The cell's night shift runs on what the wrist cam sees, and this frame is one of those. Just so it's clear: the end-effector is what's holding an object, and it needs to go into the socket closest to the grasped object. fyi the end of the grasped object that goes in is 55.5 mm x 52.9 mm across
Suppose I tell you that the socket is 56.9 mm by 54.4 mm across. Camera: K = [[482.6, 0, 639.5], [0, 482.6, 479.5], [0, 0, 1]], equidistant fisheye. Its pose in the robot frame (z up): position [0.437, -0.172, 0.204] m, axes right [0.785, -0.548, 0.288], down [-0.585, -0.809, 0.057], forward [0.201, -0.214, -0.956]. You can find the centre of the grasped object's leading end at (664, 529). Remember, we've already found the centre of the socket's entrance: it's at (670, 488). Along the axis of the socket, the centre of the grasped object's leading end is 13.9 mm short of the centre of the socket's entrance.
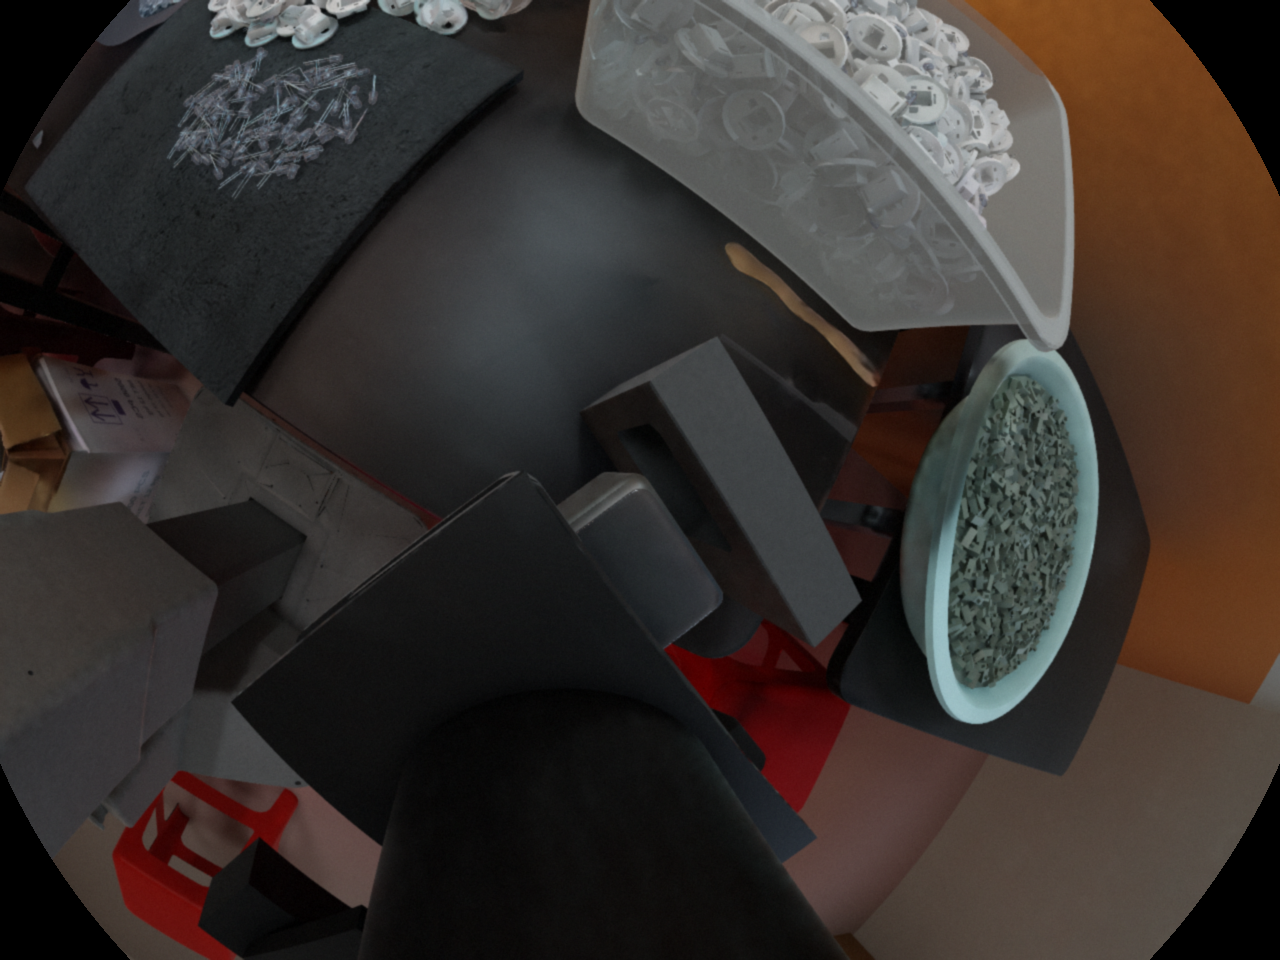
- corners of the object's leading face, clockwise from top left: (606, 467), (644, 471), (733, 602), (678, 569)
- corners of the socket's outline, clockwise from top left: (613, 429), (653, 423), (739, 558), (682, 533)
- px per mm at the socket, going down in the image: 2.6
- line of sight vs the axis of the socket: 76 deg
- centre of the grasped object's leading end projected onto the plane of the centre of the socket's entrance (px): (694, 506)
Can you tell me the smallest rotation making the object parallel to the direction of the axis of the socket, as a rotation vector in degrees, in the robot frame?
[0, 0, 0]
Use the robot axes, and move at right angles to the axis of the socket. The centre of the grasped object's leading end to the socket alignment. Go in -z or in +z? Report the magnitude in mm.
-z, 14 mm
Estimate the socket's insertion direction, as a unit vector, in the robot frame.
[1.00, 0.00, 0.00]
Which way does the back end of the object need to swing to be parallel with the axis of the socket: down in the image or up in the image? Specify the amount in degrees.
0 deg
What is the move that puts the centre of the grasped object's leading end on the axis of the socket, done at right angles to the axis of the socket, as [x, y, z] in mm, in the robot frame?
[0.0, 6.9, -14.5]
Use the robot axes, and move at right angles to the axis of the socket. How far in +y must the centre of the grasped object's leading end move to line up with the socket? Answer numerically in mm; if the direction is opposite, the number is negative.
7
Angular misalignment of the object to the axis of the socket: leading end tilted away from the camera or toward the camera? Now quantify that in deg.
0 deg
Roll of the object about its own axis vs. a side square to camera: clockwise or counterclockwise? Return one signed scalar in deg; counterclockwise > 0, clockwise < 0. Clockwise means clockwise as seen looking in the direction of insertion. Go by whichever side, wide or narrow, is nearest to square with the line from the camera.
-19
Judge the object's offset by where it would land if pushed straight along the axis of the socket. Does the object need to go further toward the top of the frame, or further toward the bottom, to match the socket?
Further toward the top
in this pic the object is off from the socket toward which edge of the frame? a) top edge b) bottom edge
b
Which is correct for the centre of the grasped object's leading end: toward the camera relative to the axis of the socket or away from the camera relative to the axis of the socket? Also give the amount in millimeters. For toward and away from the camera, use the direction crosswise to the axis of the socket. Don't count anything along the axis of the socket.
toward, 12 mm
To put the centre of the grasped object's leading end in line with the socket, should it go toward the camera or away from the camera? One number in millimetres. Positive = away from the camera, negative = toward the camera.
12
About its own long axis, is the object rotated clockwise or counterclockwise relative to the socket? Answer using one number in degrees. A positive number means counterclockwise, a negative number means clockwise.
1
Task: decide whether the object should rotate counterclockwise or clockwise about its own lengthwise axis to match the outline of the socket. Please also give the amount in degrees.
clockwise, 1 deg
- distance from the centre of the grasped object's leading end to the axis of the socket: 16 mm
